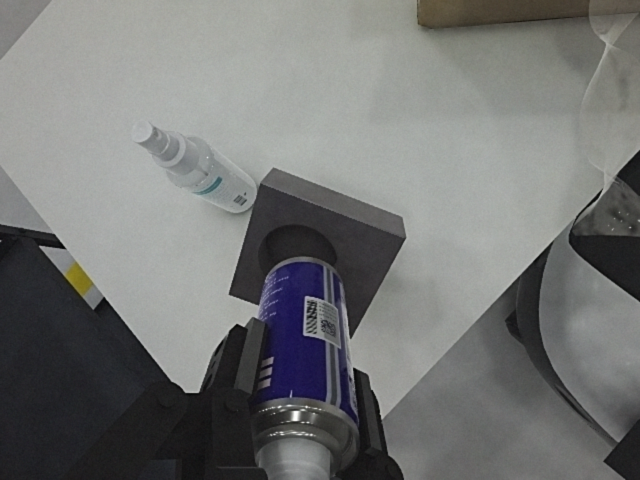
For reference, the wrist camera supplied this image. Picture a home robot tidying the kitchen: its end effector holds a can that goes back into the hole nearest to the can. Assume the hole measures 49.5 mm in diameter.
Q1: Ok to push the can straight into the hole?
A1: Not yet. Tilt the can's rear end 8 degrees left, pivoting on its leading end. Move the can 8.7 mm left and 2.1 mm towards the camera. Then push it straight in.
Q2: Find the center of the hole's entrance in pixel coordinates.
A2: (297, 261)
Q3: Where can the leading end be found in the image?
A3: (303, 289)
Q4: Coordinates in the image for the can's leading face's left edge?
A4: (265, 280)
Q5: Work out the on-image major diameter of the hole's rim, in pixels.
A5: 80
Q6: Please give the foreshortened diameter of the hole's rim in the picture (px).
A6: 68
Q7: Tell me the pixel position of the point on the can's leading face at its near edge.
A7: (314, 257)
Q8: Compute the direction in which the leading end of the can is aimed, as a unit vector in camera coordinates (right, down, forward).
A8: [-0.01, -0.48, 0.88]
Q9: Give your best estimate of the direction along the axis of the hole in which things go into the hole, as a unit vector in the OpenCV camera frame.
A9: [0.12, -0.46, 0.88]
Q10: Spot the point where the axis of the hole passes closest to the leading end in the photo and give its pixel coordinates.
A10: (289, 282)
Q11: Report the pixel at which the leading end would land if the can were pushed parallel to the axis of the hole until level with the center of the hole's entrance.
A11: (309, 268)
